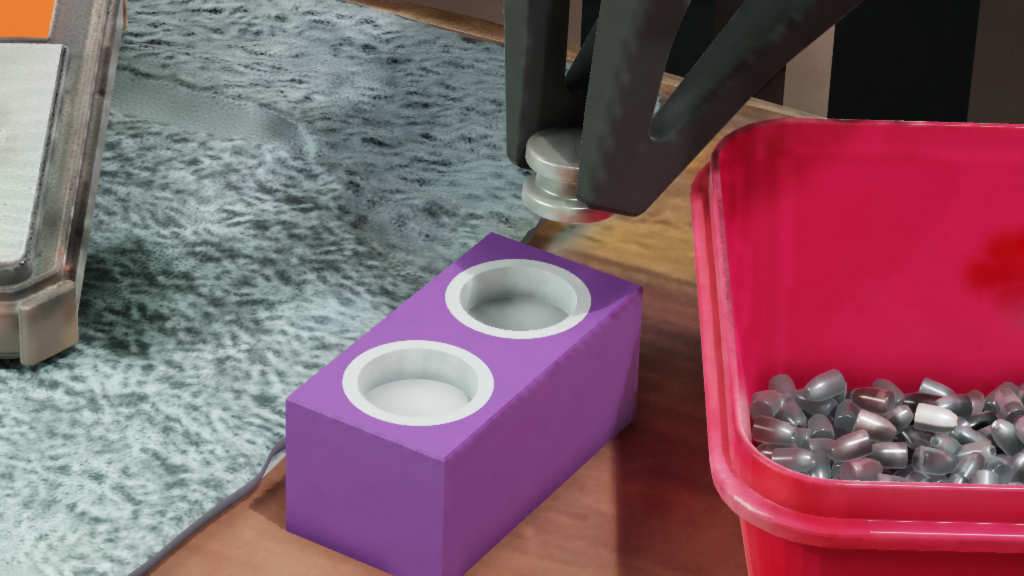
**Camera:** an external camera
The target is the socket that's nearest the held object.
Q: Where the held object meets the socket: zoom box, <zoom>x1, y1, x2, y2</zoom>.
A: <zoom>370, 50, 690, 370</zoom>
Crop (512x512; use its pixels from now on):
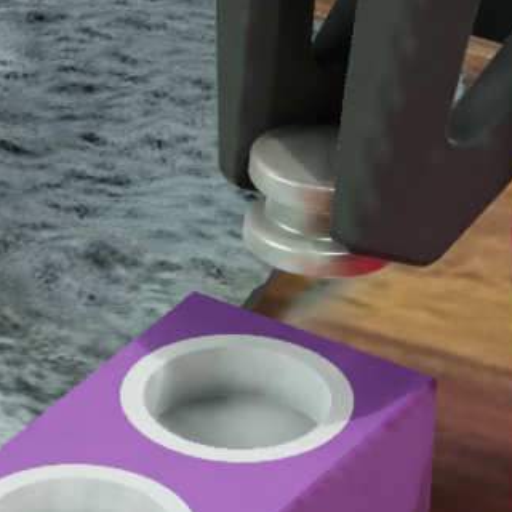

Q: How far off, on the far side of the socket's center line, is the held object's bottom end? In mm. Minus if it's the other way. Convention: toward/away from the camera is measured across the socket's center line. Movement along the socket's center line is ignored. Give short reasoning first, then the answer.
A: Bottom at [320, 244], socket at [237, 397]
Gap along the axis ≈ 22.3 mm
Pushed straight in, it lands at [313, 417]
Its miss has a component of 17.5 px nearer to the camera
Scale that way ≈ 4.96 px/mm
Offset = 17.5 / 4.96 = 3.5 mm
=> -3.5

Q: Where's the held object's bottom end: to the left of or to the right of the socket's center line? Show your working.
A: Bottom at [320, 244], socket at [237, 397]
Gap along the axis ≈ 22.3 mm
Pushed straight in, it lands at [313, 417]
Its miss has a component of 76.8 px to the right
Scale that way ≈ 9.09 px/mm
Offset = 76.8 / 9.09 = 8.4 mm
=> Right

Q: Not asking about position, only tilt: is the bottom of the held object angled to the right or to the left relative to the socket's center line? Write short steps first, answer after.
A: Bottom at [320, 244]
10 mm back along its center line: [328, 160]
If it were straight, that would be at [324, 164]
The difference has a component of 4.2 px to the right
At about 9.36 px/mm, that's 4.2 / 9.36 = 0.4 mm
Its back end leans asin(0.4 / 10) = 2° that way, so its bottom points to the left
=> Left

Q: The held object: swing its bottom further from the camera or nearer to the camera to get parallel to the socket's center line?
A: Further

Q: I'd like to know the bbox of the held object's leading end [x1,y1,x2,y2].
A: [242, 210, 399, 279]

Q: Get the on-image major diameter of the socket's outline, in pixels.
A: 189 px

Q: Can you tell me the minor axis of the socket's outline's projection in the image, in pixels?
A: 102 px

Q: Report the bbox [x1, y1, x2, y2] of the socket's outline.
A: [142, 346, 331, 449]

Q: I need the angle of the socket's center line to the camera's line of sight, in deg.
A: 57 degrees
